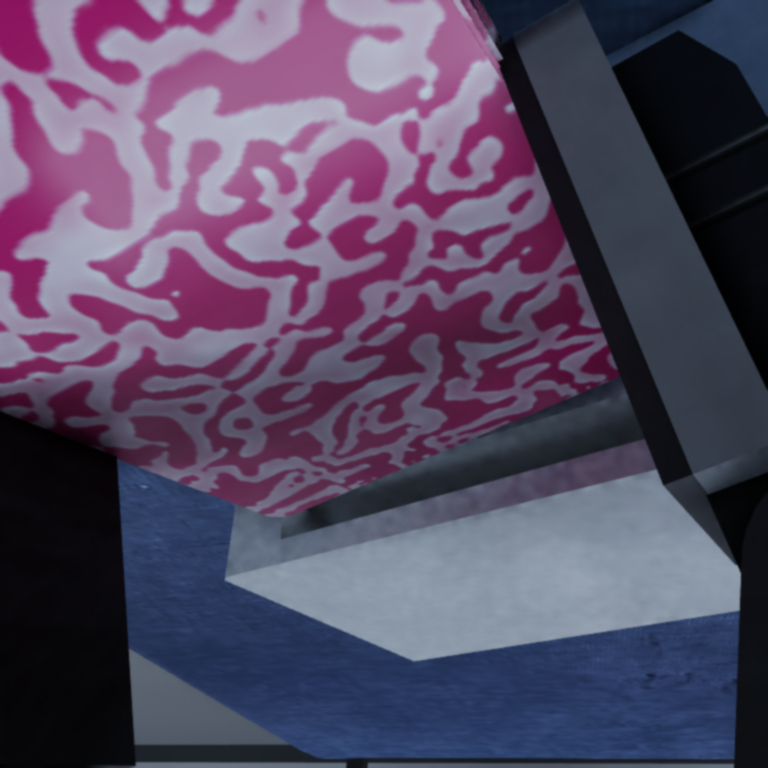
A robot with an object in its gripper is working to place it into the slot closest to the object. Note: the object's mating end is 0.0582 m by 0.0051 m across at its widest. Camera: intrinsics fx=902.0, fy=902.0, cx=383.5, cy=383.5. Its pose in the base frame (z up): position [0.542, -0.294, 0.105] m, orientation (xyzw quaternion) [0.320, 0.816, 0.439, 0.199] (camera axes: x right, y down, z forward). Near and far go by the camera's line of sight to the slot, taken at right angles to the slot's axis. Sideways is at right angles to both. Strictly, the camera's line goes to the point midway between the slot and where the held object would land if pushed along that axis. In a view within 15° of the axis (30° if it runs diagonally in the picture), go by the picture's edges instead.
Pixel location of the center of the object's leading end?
(457, 430)

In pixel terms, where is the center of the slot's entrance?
(445, 471)

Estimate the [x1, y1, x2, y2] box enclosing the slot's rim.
[278, 384, 662, 539]

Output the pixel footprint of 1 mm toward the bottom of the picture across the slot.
7.4

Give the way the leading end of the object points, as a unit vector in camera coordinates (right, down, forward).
[0.48, 0.35, 0.80]

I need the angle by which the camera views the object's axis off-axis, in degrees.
31

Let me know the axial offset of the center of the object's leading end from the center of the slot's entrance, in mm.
4.6

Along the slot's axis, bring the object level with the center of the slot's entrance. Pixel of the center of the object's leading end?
(476, 445)

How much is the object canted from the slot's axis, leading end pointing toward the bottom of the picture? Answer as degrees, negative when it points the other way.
-1

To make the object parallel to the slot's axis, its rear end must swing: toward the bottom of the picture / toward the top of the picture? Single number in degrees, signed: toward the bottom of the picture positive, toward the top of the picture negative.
-1

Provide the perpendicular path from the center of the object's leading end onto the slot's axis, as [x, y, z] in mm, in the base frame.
[5.0, -0.6, 2.5]

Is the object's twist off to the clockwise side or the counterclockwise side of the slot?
counterclockwise

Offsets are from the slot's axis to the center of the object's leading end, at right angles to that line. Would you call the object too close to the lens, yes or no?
Yes

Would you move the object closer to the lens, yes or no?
No

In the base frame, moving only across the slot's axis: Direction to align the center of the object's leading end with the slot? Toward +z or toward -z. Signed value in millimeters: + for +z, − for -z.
2.5

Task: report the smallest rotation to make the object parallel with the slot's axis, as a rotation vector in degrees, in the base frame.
[9, -1, 8]

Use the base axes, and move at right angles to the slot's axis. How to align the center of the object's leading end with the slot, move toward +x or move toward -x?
+x

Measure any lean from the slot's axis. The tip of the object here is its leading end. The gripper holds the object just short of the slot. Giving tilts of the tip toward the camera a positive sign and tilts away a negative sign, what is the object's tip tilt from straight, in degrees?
-12°
